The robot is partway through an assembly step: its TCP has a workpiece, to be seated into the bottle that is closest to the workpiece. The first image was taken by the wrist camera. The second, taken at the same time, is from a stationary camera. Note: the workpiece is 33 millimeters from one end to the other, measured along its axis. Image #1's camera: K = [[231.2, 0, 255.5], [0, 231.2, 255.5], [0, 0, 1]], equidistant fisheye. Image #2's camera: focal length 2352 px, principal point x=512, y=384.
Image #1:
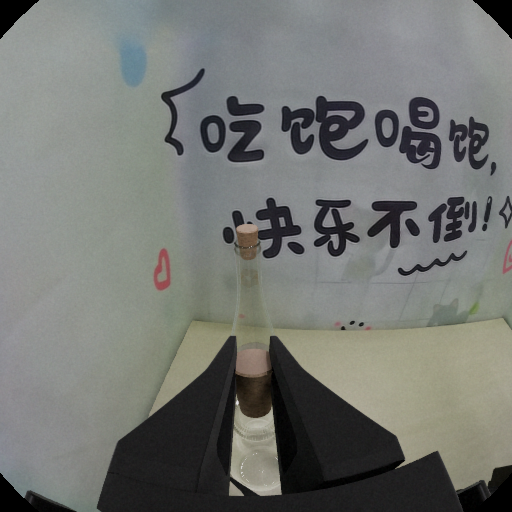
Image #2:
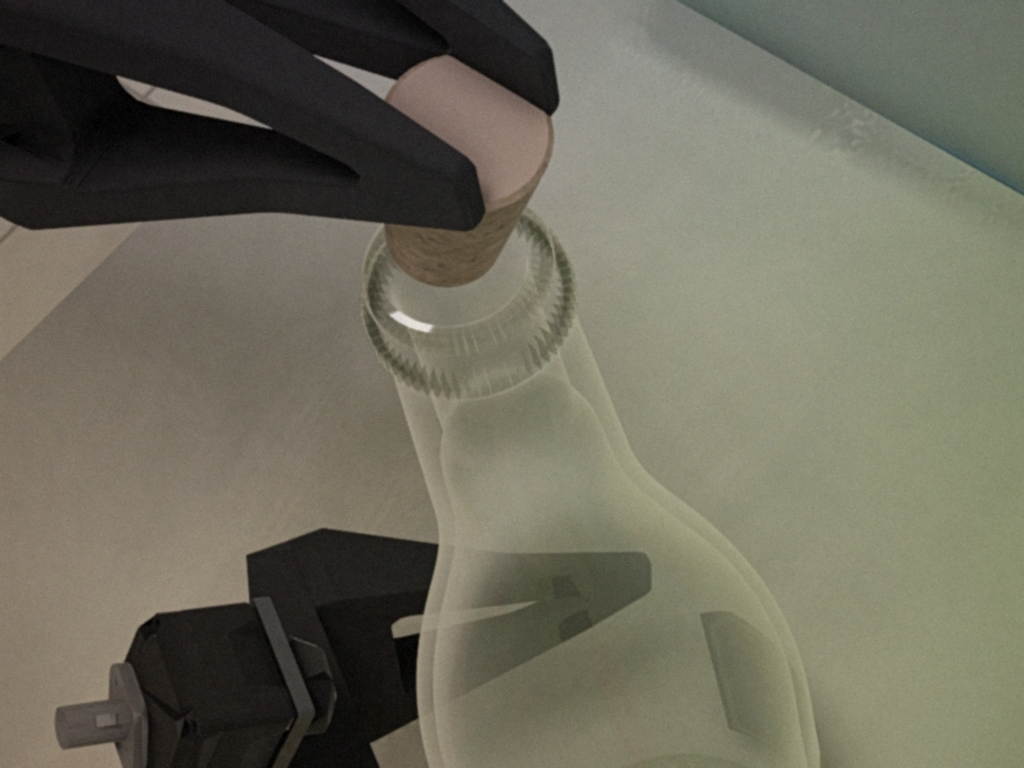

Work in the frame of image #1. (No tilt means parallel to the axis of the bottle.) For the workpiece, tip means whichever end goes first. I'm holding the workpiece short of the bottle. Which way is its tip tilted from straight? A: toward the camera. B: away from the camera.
A
